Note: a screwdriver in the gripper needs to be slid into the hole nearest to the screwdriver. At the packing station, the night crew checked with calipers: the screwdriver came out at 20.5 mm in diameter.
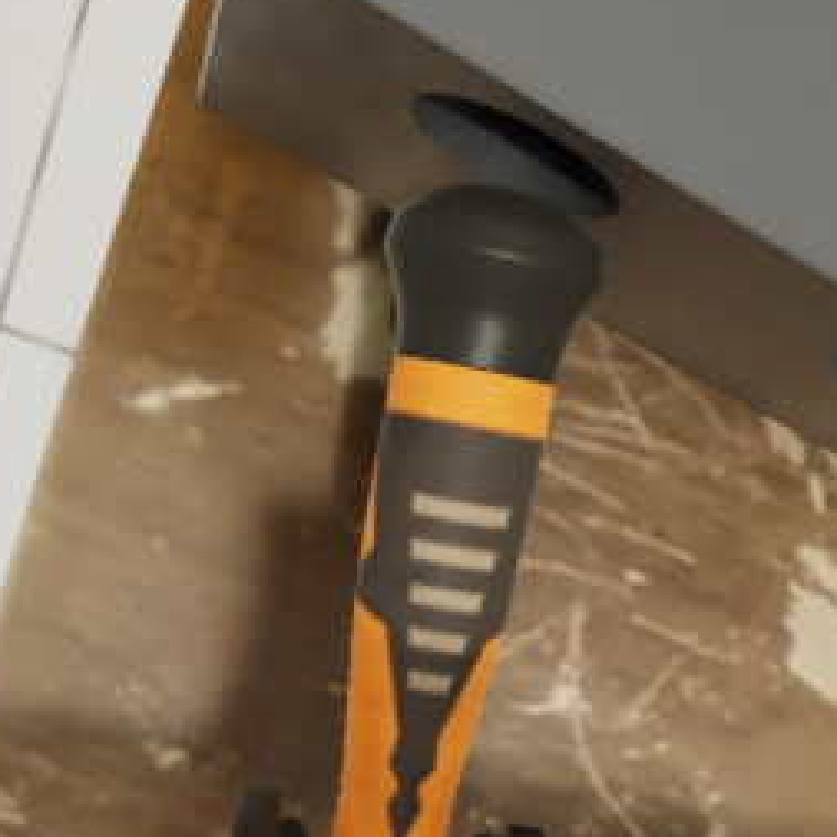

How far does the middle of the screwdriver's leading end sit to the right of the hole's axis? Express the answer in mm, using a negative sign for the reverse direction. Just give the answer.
0.6
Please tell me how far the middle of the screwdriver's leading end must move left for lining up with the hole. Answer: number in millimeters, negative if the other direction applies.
0.6
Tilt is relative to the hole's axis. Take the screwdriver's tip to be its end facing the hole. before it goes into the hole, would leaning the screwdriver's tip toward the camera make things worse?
yes
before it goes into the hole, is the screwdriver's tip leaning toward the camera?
yes
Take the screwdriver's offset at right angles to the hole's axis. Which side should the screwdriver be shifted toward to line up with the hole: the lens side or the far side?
the far side
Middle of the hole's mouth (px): (515, 158)
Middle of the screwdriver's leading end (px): (508, 189)
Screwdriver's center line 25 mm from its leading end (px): (457, 465)
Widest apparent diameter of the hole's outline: 236 px
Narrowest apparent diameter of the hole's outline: 68 px
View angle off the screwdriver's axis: 81°
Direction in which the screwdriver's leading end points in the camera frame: [0.19, -0.96, -0.21]
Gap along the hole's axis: 4.1 mm
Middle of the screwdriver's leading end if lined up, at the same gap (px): (496, 199)
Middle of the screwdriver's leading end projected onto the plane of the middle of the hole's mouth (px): (527, 146)
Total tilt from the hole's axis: 15°
